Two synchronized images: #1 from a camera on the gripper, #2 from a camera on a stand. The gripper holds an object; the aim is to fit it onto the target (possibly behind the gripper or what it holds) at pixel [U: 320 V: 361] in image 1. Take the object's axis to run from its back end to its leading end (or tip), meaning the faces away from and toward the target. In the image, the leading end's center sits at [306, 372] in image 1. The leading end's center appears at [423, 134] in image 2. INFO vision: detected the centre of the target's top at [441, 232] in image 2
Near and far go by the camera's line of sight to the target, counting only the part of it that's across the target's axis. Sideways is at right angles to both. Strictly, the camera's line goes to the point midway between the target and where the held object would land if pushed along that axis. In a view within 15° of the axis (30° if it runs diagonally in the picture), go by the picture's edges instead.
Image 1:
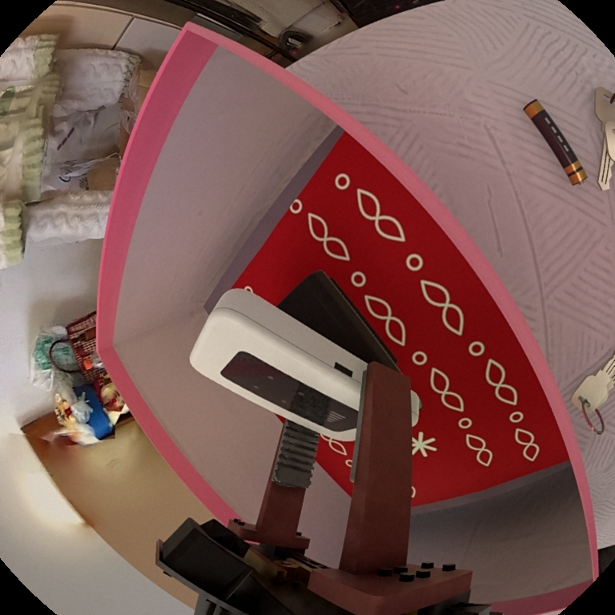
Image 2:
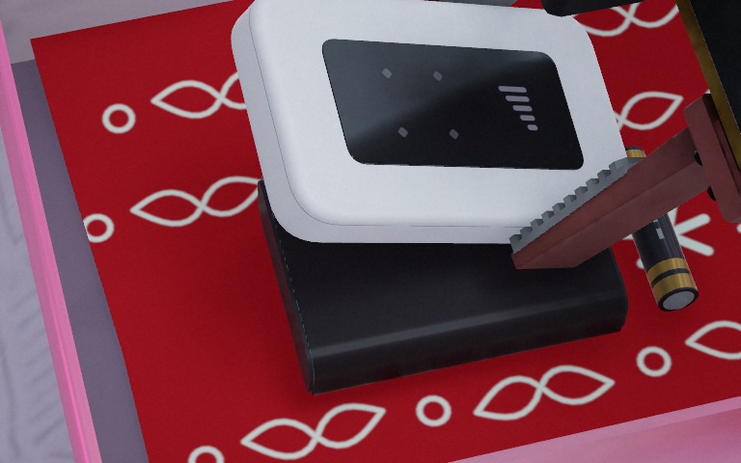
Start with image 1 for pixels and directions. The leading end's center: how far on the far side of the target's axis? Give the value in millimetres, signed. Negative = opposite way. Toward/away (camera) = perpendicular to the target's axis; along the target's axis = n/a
-11.9
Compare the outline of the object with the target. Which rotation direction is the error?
Counterclockwise
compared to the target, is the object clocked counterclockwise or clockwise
counterclockwise
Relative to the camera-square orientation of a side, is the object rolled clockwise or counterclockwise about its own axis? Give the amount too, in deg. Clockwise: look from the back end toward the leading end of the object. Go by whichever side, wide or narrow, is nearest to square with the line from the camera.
clockwise, 24°
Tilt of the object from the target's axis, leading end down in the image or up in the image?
up
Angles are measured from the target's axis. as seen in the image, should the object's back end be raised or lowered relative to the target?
it should be raised.
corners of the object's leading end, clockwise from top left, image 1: [233, 277], [427, 397], [347, 422], [198, 342]
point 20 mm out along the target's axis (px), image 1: [301, 380]
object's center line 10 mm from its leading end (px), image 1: [300, 392]
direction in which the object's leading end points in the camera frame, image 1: [0.25, -0.70, 0.66]
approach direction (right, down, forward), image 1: [0.50, -0.30, 0.81]
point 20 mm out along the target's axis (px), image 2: [445, 186]
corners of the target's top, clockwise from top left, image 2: [257, 174], [566, 115], [629, 291], [306, 357]
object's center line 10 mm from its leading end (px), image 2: [446, 114]
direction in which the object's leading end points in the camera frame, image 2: [-0.50, 0.43, 0.75]
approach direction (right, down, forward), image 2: [-0.03, 0.53, 0.85]
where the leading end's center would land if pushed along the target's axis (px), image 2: [418, 194]
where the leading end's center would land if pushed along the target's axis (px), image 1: [332, 348]
